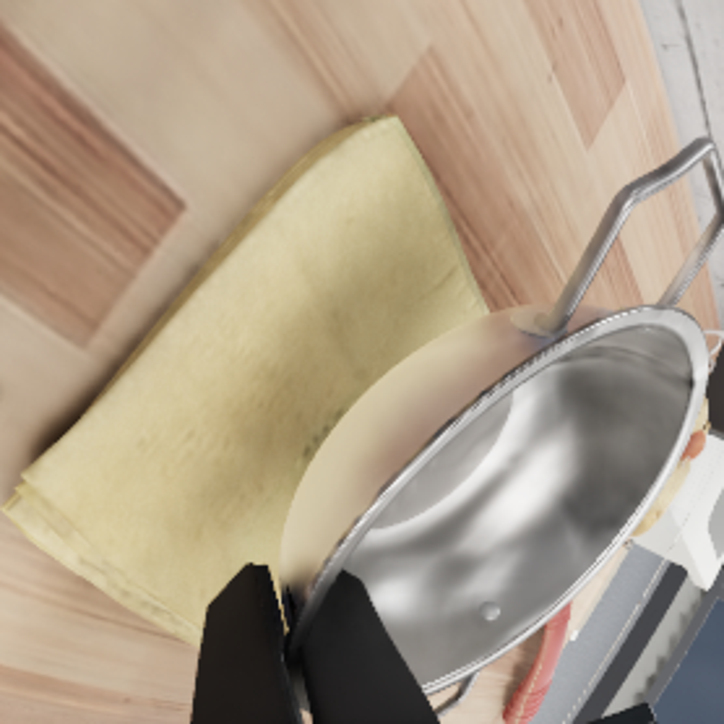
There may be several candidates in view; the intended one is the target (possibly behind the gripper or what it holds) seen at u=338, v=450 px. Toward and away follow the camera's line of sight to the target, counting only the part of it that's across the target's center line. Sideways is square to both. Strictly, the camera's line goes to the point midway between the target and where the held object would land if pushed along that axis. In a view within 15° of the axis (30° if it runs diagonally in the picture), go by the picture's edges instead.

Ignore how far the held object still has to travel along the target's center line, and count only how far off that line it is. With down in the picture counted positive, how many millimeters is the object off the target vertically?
-10 mm
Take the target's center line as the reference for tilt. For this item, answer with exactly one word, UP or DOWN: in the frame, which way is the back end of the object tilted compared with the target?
DOWN
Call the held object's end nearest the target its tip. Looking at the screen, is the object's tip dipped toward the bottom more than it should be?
No
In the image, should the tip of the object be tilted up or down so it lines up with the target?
down
